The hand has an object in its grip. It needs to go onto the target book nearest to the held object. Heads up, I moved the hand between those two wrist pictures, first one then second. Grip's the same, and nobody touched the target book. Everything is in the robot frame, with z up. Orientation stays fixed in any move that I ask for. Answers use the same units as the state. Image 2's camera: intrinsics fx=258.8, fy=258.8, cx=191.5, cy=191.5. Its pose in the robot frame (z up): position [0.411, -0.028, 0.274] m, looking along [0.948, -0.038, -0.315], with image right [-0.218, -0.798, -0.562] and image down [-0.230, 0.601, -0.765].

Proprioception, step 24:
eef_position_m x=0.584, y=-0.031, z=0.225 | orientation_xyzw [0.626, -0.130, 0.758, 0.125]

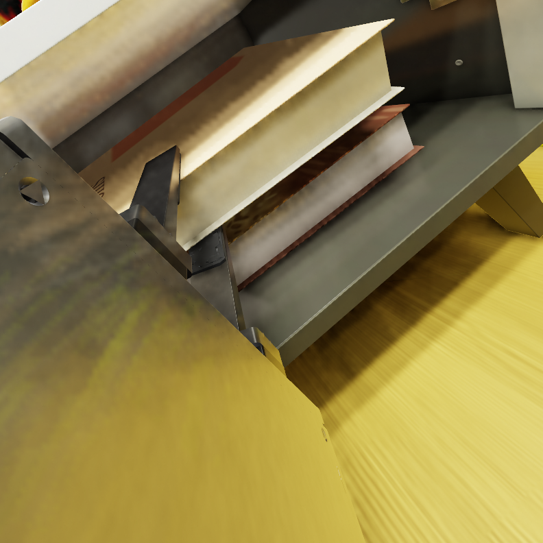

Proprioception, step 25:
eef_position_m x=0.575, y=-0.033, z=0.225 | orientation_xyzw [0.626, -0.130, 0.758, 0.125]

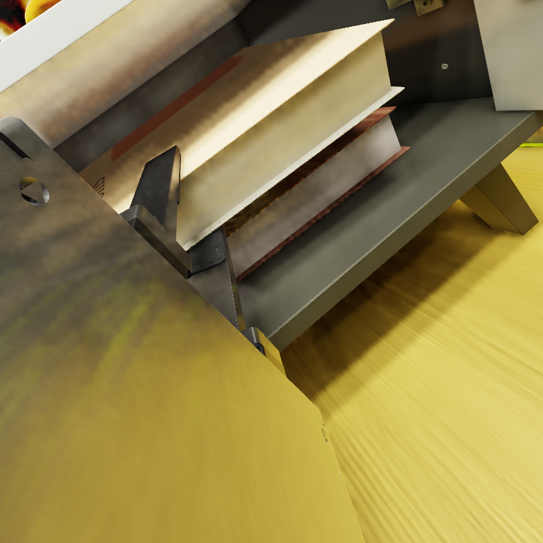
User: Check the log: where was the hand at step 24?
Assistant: x=0.584, y=-0.031, z=0.225
